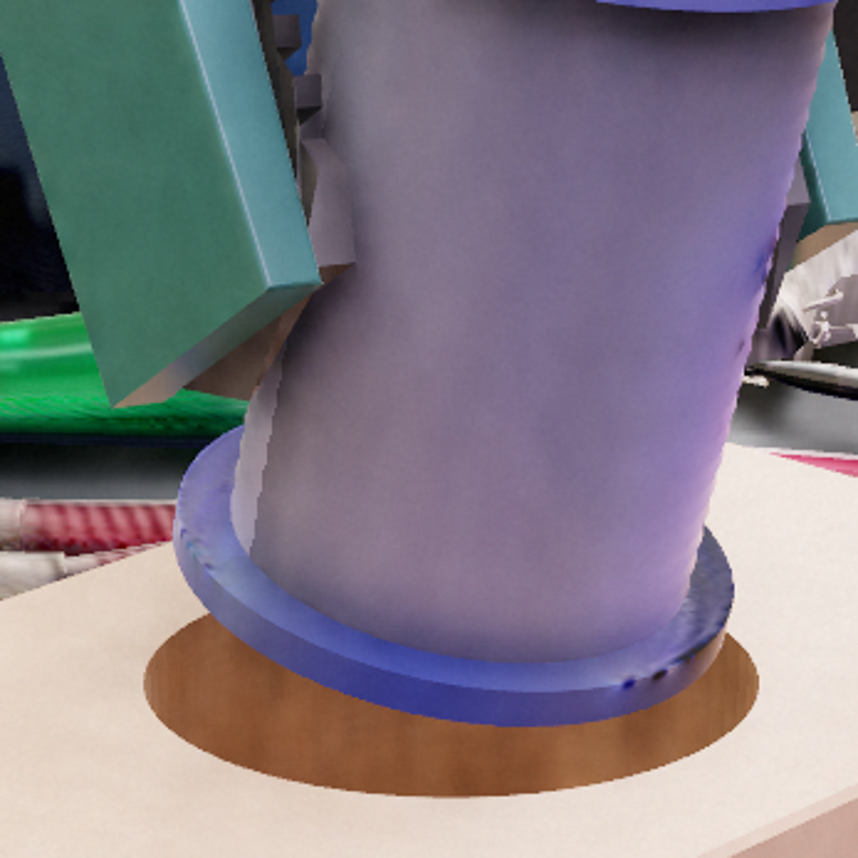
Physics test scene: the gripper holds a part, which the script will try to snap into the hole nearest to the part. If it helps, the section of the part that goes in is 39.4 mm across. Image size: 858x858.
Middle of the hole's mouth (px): (448, 674)

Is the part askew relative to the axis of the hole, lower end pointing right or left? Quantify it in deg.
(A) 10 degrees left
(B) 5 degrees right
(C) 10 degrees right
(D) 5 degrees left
A

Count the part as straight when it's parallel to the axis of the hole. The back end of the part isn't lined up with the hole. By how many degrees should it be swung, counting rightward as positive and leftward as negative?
-10°
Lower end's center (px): (448, 568)
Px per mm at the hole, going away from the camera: 5.3

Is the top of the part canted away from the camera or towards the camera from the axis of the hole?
Towards

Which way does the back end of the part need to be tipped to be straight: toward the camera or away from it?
The back end needs to be tipped away from the camera.
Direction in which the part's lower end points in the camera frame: [-0.13, 0.79, 0.59]
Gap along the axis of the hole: 8.1 mm
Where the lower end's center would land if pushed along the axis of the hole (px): (447, 675)
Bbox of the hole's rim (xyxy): [144, 566, 758, 797]
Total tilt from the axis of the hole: 14 degrees
